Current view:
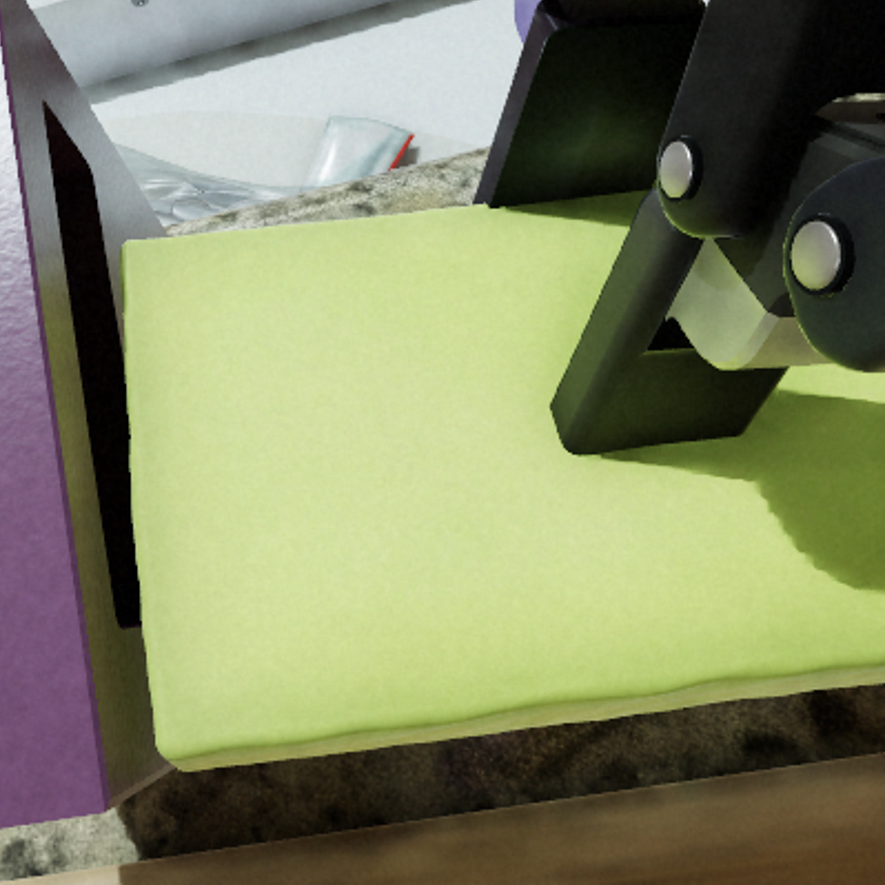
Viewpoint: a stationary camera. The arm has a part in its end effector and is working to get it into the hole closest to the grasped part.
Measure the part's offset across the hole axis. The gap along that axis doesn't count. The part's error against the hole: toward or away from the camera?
Toward

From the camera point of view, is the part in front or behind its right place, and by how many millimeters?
In front, 10 mm

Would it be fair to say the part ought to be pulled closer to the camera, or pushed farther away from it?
pushed

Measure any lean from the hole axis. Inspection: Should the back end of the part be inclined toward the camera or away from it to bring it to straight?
The back end should be inclined 8° toward the camera.

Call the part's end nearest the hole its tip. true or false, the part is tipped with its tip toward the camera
true

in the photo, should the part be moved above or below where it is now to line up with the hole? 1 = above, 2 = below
1

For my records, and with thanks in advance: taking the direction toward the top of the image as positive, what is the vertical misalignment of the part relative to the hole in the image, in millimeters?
-19 mm

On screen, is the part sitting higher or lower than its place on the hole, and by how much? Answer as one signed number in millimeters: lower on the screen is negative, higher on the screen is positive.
-19 mm

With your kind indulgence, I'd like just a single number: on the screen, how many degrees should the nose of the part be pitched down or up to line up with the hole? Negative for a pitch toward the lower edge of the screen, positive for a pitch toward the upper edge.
-6°

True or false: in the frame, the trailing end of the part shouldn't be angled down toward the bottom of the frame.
True
